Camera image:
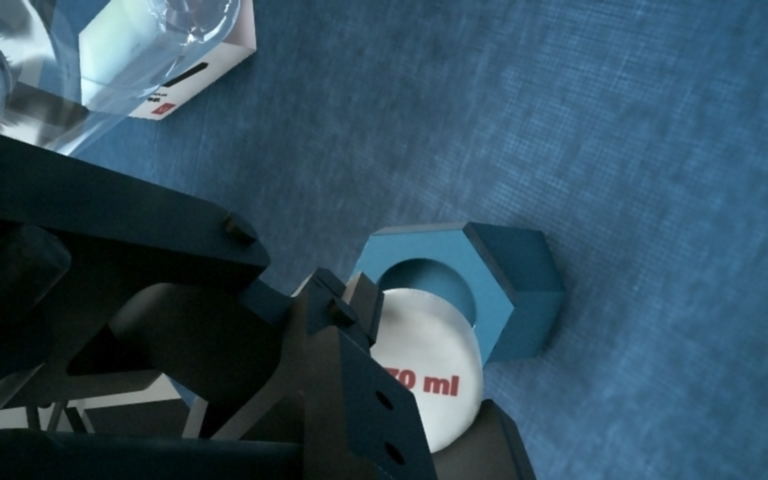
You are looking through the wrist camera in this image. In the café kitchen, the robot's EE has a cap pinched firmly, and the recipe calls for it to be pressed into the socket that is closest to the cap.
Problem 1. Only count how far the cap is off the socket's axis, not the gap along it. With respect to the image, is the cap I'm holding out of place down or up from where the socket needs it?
up
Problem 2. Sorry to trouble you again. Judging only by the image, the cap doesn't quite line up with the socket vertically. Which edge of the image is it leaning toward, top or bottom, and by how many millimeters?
Top, 4 mm
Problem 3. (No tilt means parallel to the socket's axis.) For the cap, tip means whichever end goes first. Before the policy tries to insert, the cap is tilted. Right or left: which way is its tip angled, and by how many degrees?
Left, 5 degrees
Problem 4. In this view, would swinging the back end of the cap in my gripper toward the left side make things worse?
No
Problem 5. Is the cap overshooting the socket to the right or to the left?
right
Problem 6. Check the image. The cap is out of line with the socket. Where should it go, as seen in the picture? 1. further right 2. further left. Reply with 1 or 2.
2
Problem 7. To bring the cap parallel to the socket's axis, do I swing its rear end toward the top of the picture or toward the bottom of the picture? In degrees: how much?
7 degrees up
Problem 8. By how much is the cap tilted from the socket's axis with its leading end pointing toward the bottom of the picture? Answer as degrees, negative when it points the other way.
-7
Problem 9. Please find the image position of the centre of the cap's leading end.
(408, 355)
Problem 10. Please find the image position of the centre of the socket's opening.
(421, 311)
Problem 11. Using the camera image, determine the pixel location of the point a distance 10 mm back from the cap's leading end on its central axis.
(405, 373)
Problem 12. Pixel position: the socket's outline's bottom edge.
(421, 364)
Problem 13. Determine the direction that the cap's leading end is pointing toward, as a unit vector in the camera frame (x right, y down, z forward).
[0.09, -0.23, 0.97]
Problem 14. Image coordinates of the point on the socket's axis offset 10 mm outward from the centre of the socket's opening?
(417, 318)
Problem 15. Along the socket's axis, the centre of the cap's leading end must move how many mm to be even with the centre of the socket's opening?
Hard to tell when looking along the axis: probably 59 to 82 mm. A look from the side would help.
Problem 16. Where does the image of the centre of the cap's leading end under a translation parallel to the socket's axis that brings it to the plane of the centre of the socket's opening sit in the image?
(438, 299)
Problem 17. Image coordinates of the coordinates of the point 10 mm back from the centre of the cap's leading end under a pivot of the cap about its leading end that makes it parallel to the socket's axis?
(401, 368)
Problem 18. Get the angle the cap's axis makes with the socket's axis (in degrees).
9
